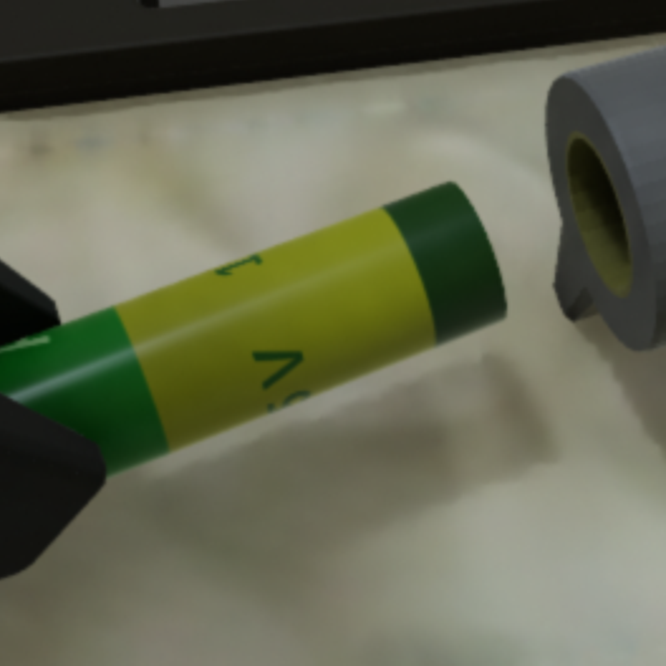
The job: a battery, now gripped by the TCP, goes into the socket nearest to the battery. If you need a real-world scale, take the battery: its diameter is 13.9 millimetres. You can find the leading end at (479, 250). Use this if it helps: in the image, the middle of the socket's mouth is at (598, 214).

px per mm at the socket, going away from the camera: 2.9
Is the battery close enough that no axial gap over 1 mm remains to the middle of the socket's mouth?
no
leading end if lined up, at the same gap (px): (484, 248)
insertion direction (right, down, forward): [0.91, -0.27, 0.33]
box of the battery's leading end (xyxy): [448, 179, 510, 320]
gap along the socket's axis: 11.3 mm
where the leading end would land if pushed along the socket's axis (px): (591, 216)
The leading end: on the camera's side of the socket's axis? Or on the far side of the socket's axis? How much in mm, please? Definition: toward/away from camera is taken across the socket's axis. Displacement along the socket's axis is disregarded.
far side, 2.3 mm
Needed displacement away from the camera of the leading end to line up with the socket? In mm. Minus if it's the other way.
-2.3
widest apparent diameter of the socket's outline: 160 px
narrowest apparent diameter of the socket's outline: 44 px
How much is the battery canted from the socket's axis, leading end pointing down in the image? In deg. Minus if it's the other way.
-4
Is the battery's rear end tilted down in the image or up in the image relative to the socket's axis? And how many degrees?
down, 4 deg
